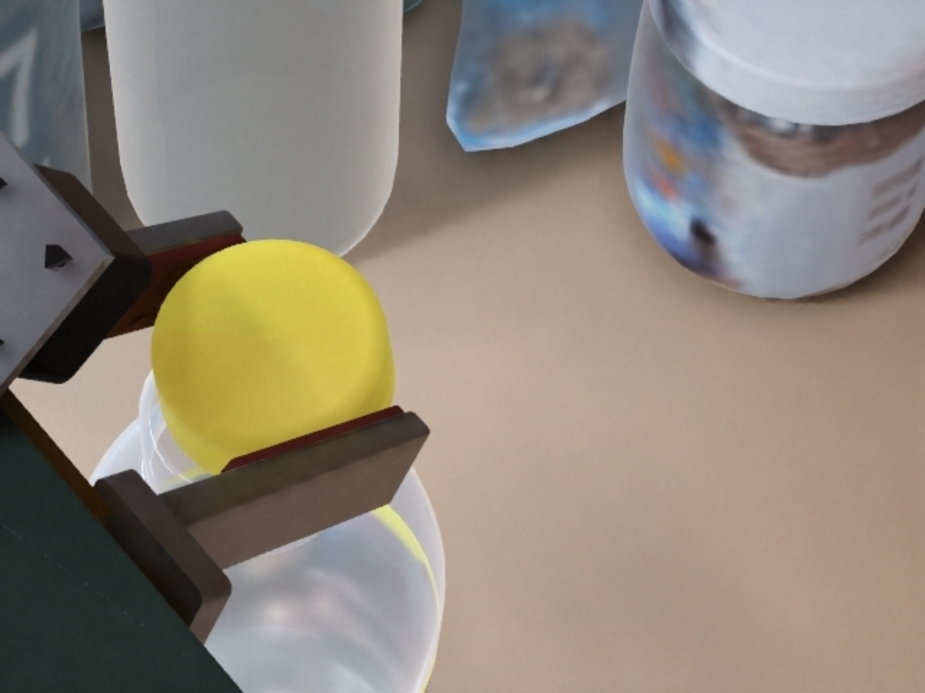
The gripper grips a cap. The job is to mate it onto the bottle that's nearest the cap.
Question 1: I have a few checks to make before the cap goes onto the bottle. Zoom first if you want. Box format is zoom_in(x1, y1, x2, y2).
zoom_in(50, 110, 530, 590)
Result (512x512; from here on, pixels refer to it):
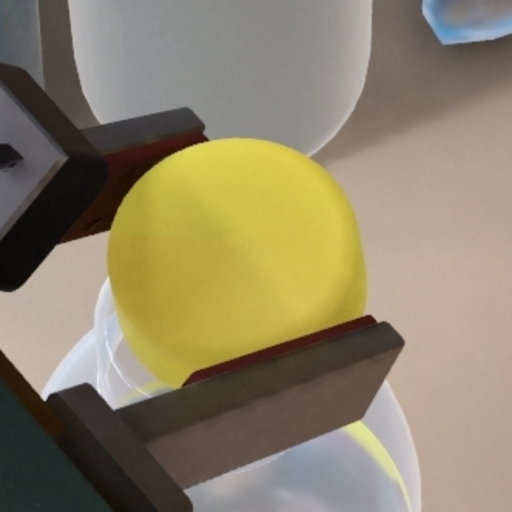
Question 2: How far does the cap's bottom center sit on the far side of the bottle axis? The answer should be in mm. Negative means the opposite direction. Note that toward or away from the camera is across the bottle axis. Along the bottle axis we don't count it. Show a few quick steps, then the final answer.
Bottom at [241, 291], bottle at [209, 320]
Gap along the axis ≈ 3.0 mm
Pushed straight on, it lands at [242, 300]
Its miss has a component of 18.6 px away from the camera
Scale that way ≈ 5.4 px/mm
Offset = 18.6 / 5.4 = 3.4 mm
Answer: 3.4
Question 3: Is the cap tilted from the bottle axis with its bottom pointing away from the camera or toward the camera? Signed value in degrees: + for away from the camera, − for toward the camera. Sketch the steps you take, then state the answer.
Bottom at [241, 291]
10 mm back along its center line: [236, 263]
If it were straight, that would be at [240, 260]
The difference has a component of 2.7 px toward the camera
At about 5.46 px/mm, that's 2.7 / 5.46 = 0.5 mm
Its upper end leans asin(0.5 / 10) = 3° that way, so its bottom points away from the camera
Answer: 3
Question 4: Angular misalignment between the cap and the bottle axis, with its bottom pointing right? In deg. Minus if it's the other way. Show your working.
Bottom at [241, 291]
10 mm back along its center line: [236, 263]
If it were straight, that would be at [240, 260]
The difference has a component of 4.9 px left
At about 6.37 px/mm, that's 4.9 / 6.37 = 0.8 mm
Its upper end leans asin(0.8 / 10) = 5° that way, so its bottom points right
Answer: 5
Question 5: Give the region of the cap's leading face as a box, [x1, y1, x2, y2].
[116, 181, 367, 405]
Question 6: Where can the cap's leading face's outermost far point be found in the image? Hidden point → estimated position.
[236, 181]
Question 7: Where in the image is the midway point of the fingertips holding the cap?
[271, 261]
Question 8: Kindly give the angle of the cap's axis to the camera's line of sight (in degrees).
27 deg
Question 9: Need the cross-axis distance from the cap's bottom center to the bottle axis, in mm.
6.4 mm
